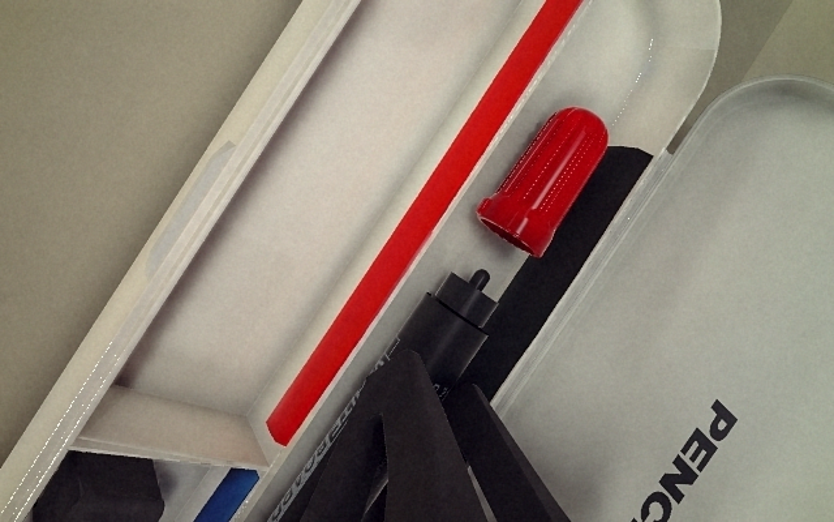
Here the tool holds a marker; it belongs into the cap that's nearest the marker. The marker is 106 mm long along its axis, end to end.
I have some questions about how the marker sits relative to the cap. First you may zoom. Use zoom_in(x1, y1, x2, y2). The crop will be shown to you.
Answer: zoom_in(370, 150, 610, 390)
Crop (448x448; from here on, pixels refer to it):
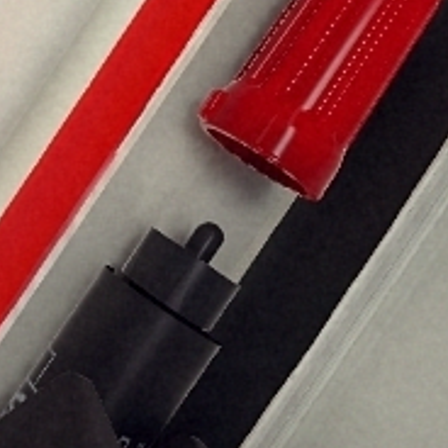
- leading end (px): (217,224)
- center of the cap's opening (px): (256,161)
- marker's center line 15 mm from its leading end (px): (151,320)
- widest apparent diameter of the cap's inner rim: 119 px
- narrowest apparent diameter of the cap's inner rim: 14 px
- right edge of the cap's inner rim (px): (307,194)
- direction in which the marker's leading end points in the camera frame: [0.57, -0.82, -0.02]
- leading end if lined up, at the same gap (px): (215,222)
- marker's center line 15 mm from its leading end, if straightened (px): (151,320)
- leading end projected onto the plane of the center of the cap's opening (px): (258,164)

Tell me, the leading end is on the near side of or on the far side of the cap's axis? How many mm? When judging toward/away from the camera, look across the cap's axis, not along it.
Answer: Unclear from this view: somewhere between 6 mm to the near side and 5 mm to the far side. I'd look again from closer, or from another side.
